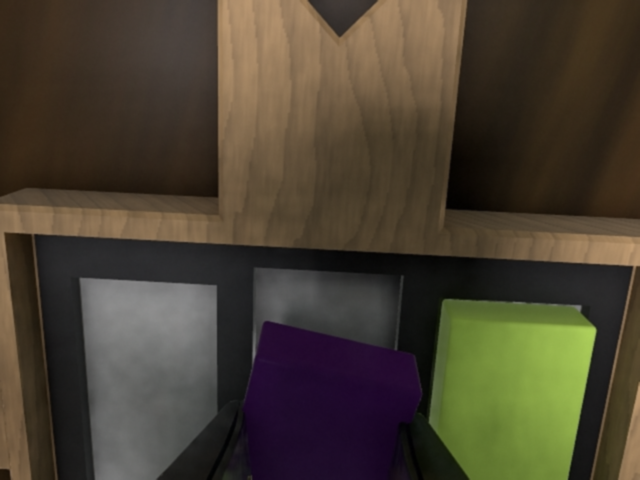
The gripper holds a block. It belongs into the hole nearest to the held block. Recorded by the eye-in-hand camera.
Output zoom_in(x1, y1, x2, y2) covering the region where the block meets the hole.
zoom_in(190, 130, 540, 480)
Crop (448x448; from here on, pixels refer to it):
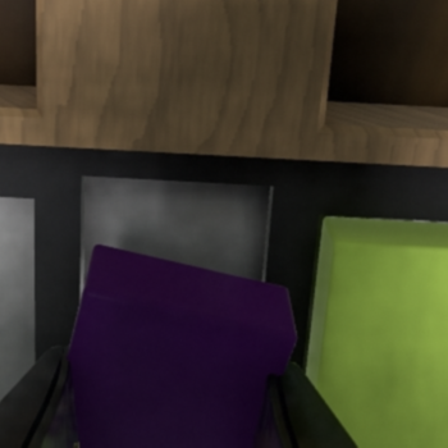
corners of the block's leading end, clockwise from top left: [94, 240], [289, 285], [234, 429], [58, 391]
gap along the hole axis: 14 mm
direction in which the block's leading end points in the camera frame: [0.04, -0.41, 0.91]
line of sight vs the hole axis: 26°
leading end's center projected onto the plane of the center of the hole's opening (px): [172, 294]
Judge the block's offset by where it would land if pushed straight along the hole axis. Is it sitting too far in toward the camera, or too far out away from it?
Too far out away from it
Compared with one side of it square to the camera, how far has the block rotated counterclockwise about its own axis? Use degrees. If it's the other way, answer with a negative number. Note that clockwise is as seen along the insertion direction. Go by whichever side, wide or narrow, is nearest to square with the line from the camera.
-12
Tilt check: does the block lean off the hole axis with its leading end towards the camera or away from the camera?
towards
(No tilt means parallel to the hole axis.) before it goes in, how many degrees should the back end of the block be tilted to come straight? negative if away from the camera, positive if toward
+8°
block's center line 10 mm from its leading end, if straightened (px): [165, 381]
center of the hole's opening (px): [172, 268]
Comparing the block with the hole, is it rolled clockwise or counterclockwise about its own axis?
clockwise
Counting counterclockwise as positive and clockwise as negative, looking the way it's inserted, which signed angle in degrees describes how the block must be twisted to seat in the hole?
12°
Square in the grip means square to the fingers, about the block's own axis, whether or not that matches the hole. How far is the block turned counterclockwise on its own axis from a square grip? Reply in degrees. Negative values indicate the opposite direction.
-12
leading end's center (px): [168, 340]
